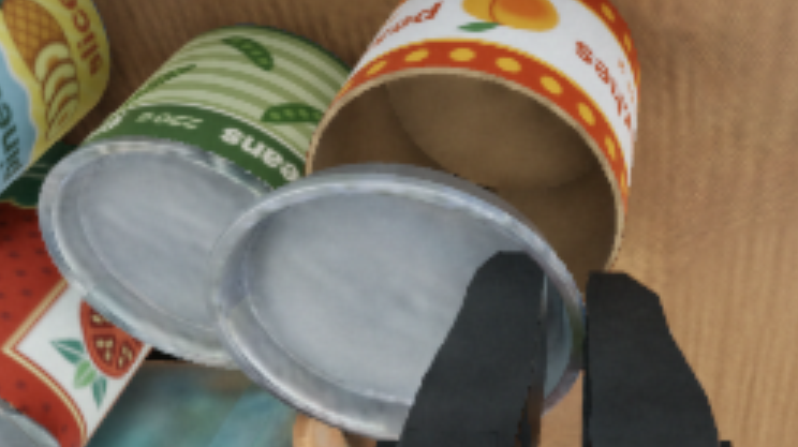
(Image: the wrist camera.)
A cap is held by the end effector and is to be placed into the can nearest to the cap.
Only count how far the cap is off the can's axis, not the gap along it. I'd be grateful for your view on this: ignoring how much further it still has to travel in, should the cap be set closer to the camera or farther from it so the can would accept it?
closer
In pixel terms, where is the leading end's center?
(405, 297)
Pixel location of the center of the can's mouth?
(461, 213)
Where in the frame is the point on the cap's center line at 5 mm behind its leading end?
(400, 316)
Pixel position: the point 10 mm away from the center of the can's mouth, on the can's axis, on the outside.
(450, 244)
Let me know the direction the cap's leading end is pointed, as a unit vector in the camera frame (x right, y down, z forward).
[0.09, -0.68, 0.73]
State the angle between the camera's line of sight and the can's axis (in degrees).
41
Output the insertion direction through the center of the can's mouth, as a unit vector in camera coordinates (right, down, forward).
[0.17, -0.66, 0.73]
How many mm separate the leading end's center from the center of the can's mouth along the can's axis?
24.2 mm
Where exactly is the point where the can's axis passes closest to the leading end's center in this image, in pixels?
(431, 295)
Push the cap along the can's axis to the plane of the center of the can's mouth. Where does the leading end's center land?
(438, 215)
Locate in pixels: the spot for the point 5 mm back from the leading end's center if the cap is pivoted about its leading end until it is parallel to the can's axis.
(398, 316)
